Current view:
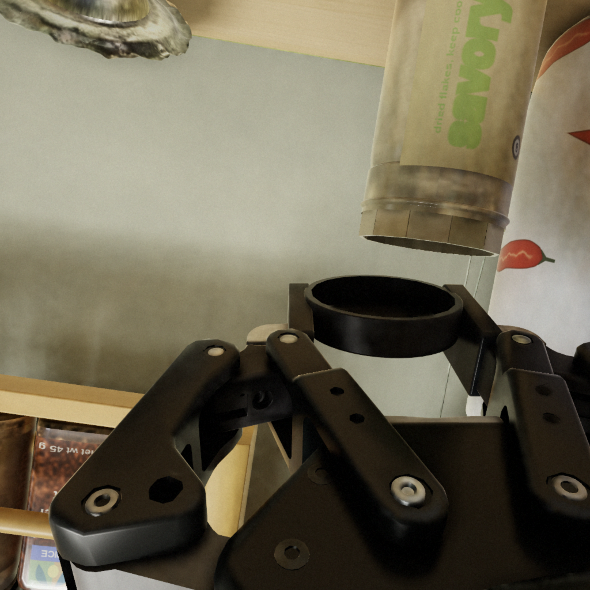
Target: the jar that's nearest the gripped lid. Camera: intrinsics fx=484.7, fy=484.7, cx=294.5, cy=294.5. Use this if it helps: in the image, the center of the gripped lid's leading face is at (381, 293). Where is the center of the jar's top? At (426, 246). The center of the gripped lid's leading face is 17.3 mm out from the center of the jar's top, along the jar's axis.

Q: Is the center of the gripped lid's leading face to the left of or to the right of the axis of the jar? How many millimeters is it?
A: 11 mm left
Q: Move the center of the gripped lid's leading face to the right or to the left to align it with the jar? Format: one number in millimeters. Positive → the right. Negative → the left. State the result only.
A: 11
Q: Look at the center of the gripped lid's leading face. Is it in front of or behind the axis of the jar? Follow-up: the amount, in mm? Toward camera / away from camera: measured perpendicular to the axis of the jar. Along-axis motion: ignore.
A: Can't tell exactly from this view: probably between 10 mm in front and 6 mm behind. I'd look again from closer, or from another side.
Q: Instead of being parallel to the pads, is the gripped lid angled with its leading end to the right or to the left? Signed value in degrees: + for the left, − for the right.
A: 0
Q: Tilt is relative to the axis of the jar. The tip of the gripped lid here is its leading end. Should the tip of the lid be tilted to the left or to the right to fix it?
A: The tip should be tilted to the right.
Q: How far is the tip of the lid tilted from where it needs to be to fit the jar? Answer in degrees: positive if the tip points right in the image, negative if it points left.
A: -4°
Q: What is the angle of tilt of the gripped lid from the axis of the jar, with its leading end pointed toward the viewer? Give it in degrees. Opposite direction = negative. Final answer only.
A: 15
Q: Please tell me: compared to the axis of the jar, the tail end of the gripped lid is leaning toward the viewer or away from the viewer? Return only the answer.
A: Away
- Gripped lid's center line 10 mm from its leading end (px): (379, 322)
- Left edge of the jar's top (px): (358, 236)
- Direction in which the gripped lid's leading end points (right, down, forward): [0.02, -0.96, -0.29]
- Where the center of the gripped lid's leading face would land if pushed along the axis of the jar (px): (390, 240)
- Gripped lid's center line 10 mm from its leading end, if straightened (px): (376, 324)
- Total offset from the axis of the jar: 12 mm
